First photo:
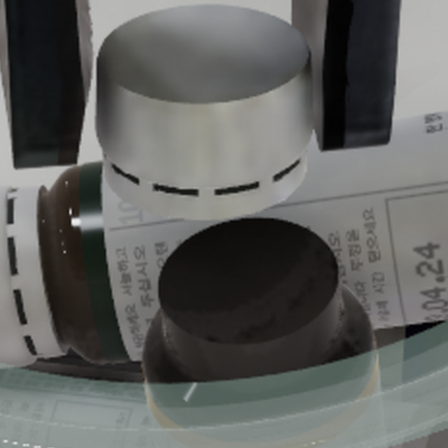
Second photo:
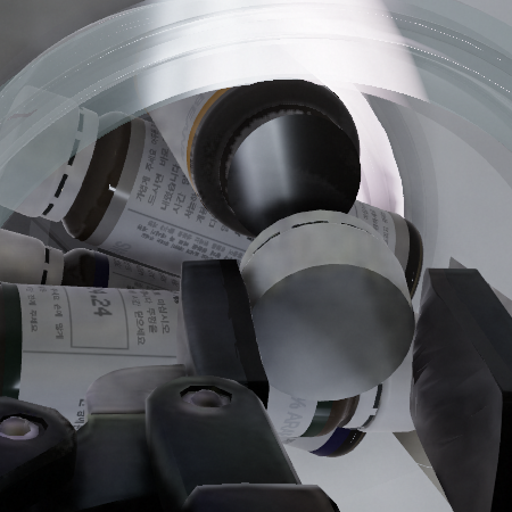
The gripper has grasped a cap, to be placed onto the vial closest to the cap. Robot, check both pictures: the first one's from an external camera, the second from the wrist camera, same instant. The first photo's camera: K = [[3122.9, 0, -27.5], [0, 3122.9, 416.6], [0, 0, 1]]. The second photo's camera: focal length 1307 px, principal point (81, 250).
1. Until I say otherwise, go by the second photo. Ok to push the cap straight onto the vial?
Not yet. Swing the cap's rear end 7 degrees to the right and 11 degrees toward the top of the picture, pivoting on its leading end. Shift the cap 2.2 mm to the left and 11.8 mm toward the top of the picture. Then slide it straight on.

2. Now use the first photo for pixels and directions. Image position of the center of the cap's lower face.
(204, 168)

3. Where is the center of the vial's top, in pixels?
(247, 279)

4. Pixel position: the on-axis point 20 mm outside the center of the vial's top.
(226, 129)

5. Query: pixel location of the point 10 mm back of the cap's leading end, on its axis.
(203, 81)

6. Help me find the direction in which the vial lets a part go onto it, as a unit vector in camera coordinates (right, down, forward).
[0.16, 0.68, 0.71]

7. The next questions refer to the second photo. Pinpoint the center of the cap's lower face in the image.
(315, 276)

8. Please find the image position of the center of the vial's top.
(294, 180)

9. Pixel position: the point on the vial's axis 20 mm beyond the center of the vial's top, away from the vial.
(337, 231)

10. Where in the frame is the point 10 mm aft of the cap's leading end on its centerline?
(325, 319)

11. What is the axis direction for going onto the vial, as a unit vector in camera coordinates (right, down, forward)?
[-0.10, -0.35, 0.93]

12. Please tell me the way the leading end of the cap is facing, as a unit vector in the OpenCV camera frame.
[0.02, -0.52, 0.85]

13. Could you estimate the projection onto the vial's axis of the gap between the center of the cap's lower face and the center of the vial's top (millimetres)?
5.1

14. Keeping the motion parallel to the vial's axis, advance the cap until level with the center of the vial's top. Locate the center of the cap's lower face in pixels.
(305, 262)

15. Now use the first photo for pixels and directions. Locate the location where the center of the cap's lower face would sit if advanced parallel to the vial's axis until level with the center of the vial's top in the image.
(210, 205)
